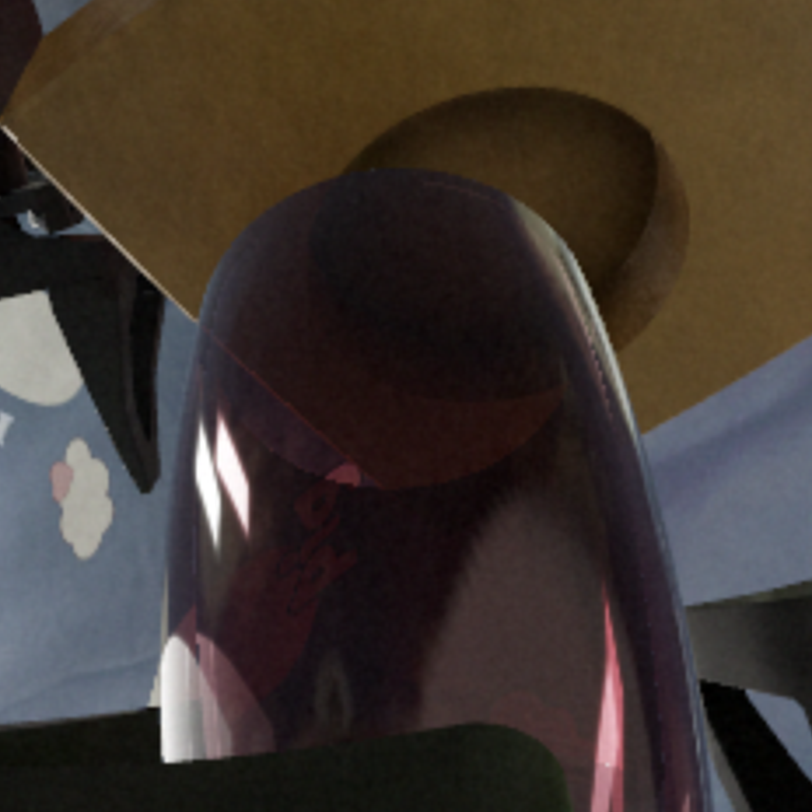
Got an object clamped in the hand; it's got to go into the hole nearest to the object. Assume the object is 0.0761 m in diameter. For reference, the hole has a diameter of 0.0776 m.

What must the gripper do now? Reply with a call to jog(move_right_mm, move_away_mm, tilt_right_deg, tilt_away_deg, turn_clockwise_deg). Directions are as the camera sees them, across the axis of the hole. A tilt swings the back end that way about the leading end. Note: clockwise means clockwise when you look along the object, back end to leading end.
jog(24.0, -5.7, 2, 9, 0)
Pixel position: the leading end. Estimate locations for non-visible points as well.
(397, 350)
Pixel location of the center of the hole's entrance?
(504, 262)
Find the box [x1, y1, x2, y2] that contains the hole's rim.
[306, 87, 688, 401]
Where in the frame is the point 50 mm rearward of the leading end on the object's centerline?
(412, 531)
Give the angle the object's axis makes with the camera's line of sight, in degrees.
34°
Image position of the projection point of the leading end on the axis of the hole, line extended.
(515, 299)
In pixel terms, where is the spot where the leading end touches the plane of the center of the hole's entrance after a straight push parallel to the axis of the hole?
(391, 311)
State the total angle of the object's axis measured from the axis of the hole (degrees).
9°
